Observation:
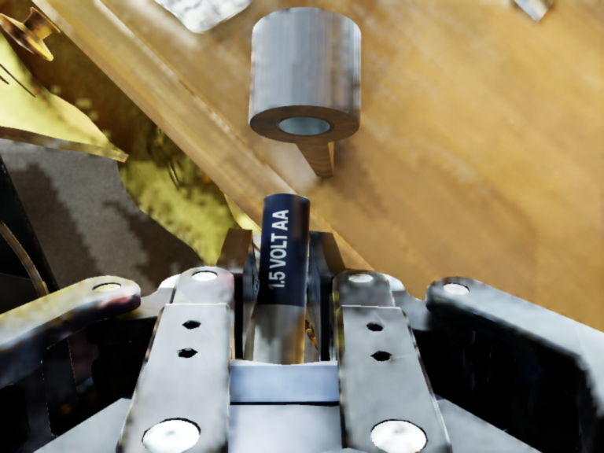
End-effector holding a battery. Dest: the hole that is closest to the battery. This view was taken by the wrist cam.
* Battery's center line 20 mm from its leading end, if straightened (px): (285, 265)

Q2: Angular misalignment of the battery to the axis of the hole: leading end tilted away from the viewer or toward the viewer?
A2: Away

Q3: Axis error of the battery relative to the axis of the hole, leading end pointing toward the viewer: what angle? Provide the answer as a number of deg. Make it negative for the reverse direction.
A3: -3
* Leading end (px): (287, 199)
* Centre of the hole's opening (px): (304, 126)
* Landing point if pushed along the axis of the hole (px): (289, 129)
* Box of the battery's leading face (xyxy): [263, 192, 310, 205]

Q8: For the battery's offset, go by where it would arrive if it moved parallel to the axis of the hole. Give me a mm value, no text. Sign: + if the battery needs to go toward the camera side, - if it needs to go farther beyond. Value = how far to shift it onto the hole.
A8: 2.8

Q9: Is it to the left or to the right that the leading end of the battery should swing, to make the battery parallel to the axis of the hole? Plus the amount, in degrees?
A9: Left, 1°
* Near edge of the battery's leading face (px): (287, 192)
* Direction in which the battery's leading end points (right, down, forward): [0.05, -0.97, 0.23]
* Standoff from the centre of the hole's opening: 2.20 cm
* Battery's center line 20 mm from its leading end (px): (283, 265)

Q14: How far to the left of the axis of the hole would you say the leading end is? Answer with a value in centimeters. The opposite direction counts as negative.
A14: 0.46

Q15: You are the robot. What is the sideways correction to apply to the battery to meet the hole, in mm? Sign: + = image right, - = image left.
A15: +4.6 mm
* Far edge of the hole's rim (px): (303, 135)
